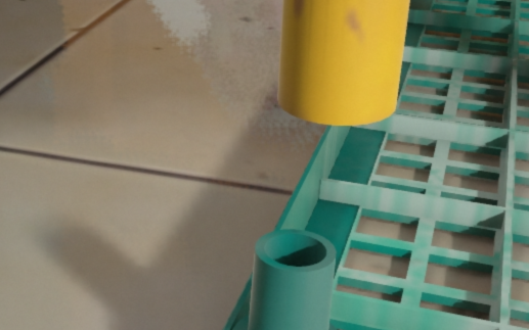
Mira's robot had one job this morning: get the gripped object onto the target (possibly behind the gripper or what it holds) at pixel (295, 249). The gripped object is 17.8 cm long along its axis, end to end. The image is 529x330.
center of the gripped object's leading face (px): (336, 101)
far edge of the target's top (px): (298, 229)
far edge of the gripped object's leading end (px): (337, 80)
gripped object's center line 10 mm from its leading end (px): (341, 43)
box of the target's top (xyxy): [254, 229, 336, 271]
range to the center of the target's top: 16.7 cm
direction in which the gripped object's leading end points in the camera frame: [0.00, 0.86, 0.51]
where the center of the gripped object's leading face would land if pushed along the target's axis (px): (318, 267)

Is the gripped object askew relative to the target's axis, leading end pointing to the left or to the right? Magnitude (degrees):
right, 1°

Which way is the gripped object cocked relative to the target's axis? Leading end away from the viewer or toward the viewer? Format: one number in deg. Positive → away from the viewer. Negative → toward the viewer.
1

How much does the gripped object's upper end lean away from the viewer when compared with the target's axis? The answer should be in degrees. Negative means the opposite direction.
-1

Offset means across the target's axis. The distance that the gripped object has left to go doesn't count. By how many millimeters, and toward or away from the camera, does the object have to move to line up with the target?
5.5 mm away from the camera.

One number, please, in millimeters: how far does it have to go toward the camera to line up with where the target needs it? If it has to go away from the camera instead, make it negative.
-5.5 mm
